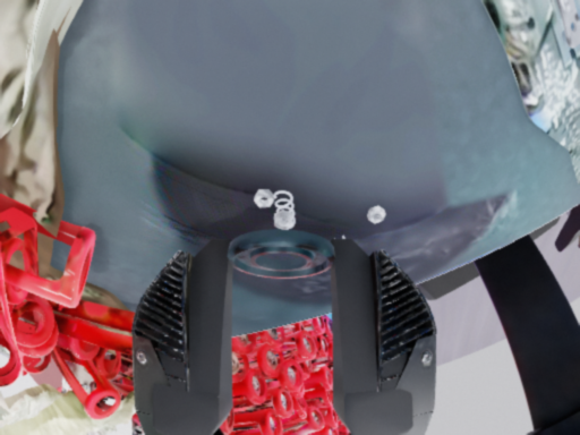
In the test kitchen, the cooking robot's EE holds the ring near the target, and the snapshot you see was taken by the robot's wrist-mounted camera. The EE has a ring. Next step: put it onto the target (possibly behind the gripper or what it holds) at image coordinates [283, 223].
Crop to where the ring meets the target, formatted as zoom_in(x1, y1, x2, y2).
zoom_in(190, 190, 340, 340)
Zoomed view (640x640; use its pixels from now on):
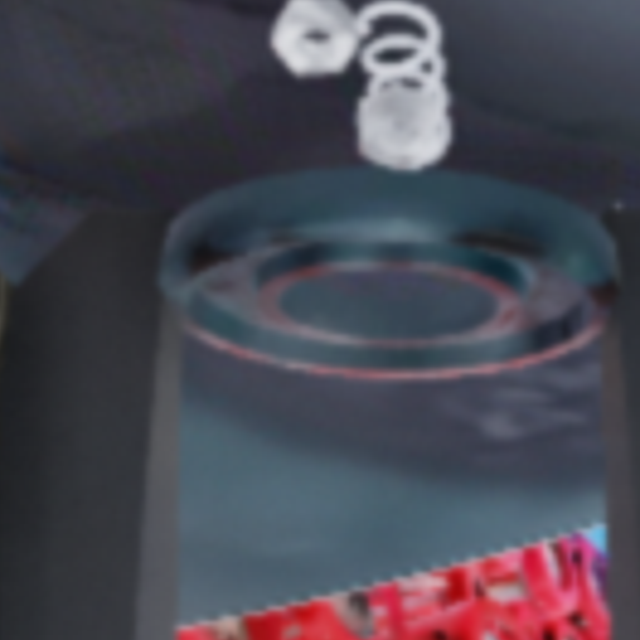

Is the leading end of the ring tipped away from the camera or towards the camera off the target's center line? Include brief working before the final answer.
Leading end at (390, 262)
10 mm back along its center line: (387, 354)
If it were straight, that would be at (389, 339)
The difference has a component of 19.4 px away from the camera
At about 5.85 px/mm, that's 19.4 / 5.85 = 3.3 mm
Its back end leans asin(3.3 / 10) = 19° that way, so its leading end points towards the camera
Answer: Towards

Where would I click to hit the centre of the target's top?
(396, 140)

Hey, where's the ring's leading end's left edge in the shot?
(167, 256)

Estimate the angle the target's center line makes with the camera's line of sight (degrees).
44

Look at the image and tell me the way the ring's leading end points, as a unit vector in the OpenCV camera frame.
[0.01, -0.88, 0.47]

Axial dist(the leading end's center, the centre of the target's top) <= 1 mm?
No

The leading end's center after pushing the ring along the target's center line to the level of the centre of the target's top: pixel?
(391, 144)
